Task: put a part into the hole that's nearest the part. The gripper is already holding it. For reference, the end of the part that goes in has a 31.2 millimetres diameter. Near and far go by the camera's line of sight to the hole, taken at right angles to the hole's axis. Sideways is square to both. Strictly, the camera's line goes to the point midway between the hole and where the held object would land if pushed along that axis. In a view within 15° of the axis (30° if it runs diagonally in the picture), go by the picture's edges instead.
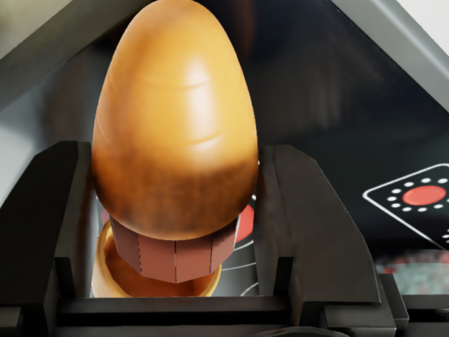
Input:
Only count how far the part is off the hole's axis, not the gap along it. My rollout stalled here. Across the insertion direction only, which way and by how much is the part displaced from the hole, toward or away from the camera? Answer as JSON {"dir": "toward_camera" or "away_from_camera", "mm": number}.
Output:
{"dir": "toward_camera", "mm": 8}
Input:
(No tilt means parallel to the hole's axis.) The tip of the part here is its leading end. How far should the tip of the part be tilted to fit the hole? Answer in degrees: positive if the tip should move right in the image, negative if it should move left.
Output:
-13°
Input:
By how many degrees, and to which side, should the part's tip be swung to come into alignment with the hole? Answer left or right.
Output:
13 degrees, left
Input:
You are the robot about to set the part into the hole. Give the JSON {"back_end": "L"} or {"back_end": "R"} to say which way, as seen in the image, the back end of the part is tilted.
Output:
{"back_end": "L"}
